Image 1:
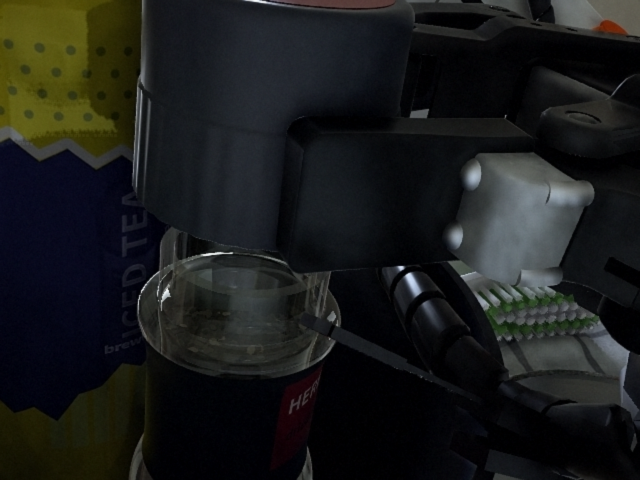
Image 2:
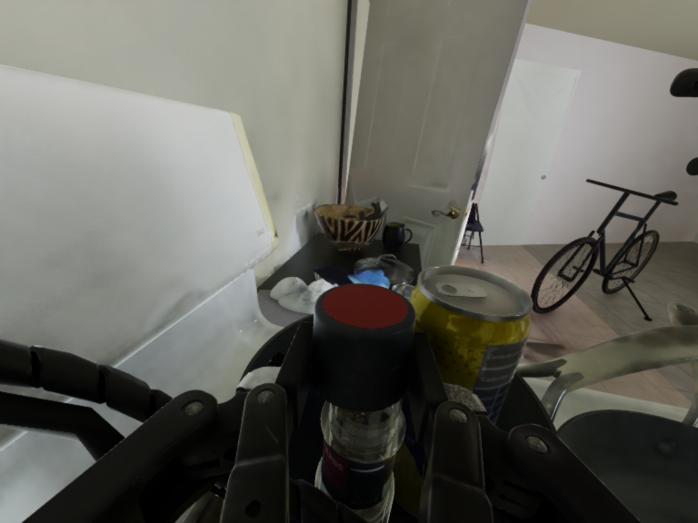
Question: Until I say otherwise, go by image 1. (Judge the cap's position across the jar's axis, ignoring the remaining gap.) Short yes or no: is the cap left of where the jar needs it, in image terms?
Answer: No
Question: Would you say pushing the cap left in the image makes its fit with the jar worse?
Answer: No
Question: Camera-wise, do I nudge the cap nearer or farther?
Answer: farther
